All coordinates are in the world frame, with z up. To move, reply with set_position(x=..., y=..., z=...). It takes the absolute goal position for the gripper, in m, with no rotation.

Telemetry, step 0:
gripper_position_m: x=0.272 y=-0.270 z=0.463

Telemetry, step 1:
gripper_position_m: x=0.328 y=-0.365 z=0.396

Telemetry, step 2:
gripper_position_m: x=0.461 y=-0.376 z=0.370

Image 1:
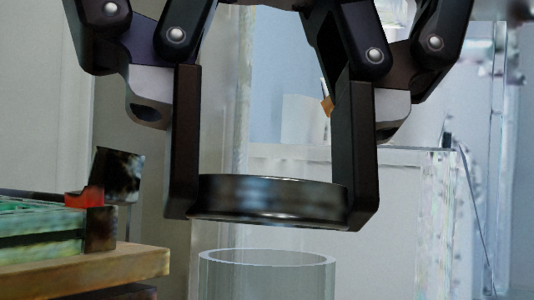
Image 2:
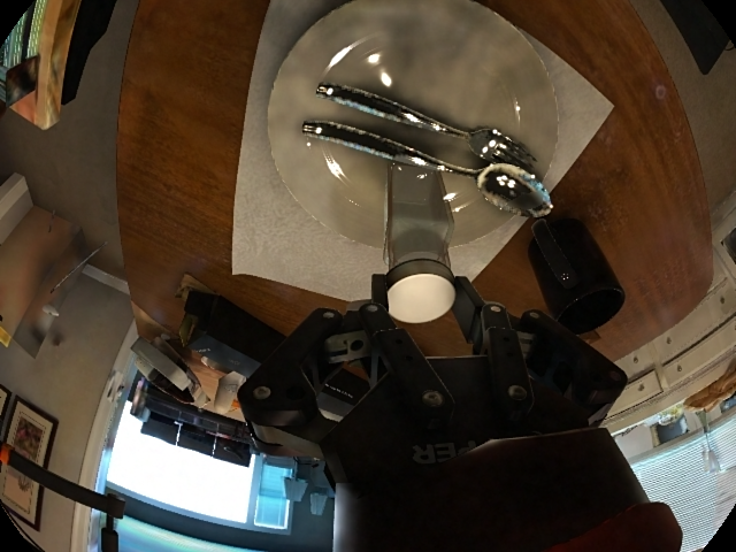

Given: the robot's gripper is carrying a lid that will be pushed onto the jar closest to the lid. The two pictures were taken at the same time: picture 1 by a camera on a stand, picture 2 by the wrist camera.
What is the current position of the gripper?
x=0.461 y=-0.376 z=0.370
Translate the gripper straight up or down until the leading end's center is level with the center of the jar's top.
set_position(x=0.461, y=-0.376, z=0.361)
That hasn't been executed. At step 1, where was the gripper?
x=0.328 y=-0.365 z=0.396
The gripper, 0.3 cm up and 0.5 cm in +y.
set_position(x=0.461, y=-0.371, z=0.373)
